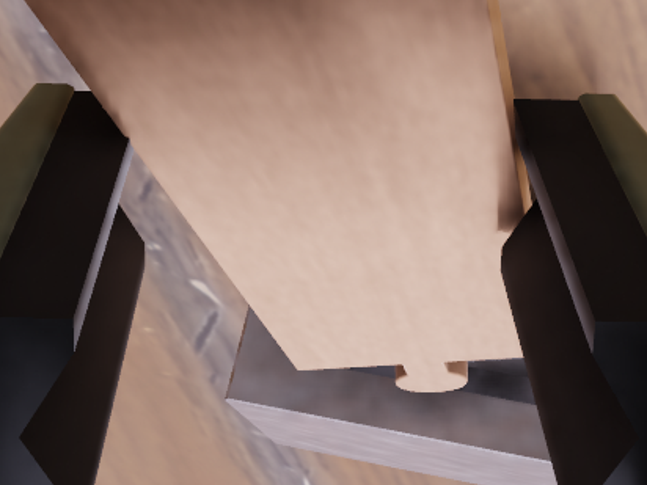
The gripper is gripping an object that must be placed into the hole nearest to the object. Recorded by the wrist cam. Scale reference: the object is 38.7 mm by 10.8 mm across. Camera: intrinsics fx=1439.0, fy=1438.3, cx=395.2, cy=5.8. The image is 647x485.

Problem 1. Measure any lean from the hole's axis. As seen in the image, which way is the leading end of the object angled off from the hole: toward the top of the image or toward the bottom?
bottom
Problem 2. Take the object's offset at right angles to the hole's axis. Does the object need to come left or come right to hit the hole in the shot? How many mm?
Left, 1.3 mm
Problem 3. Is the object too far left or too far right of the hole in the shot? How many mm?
Right, 1.3 mm
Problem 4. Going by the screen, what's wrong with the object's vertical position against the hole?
It's low
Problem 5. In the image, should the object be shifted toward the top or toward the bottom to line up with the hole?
Toward the top
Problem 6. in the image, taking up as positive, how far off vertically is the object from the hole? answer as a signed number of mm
-3.4 mm
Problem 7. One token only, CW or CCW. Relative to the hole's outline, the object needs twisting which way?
CW
